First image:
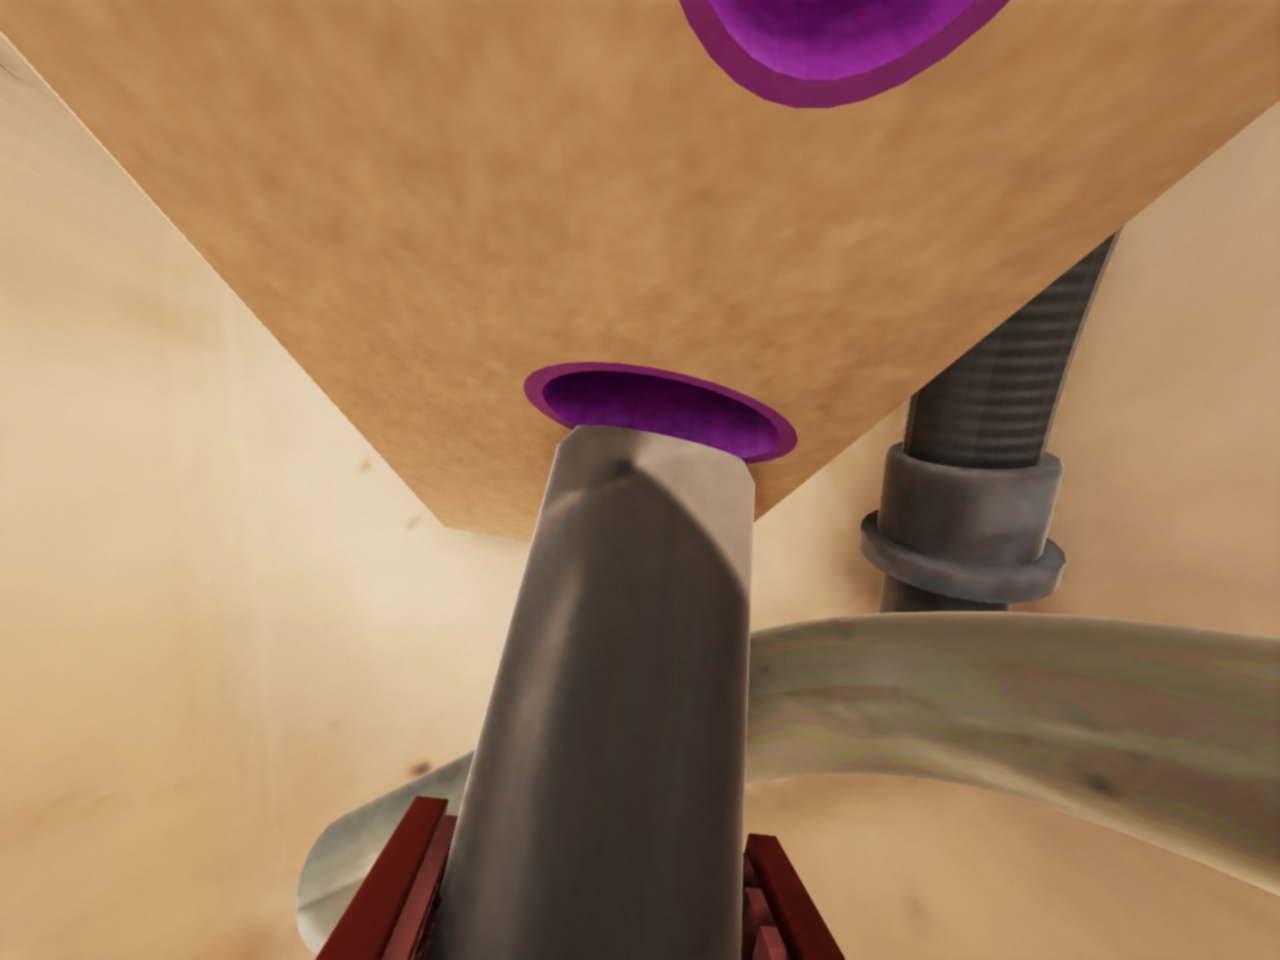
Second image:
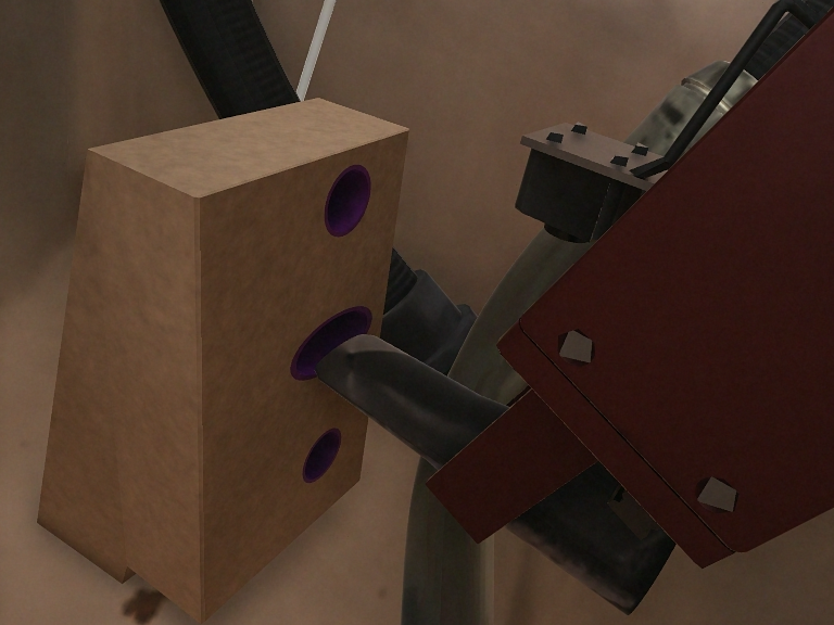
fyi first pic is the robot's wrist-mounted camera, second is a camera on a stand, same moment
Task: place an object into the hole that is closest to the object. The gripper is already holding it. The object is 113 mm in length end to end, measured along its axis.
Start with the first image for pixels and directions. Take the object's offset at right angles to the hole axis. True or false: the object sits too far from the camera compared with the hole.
True
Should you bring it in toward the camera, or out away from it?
In toward the camera
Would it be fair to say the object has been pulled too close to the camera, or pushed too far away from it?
pushed
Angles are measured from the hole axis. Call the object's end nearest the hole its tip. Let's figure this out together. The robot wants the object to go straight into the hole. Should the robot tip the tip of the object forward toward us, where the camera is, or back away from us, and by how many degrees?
Back away from us, 7 degrees.
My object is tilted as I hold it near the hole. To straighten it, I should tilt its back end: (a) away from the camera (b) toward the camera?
b
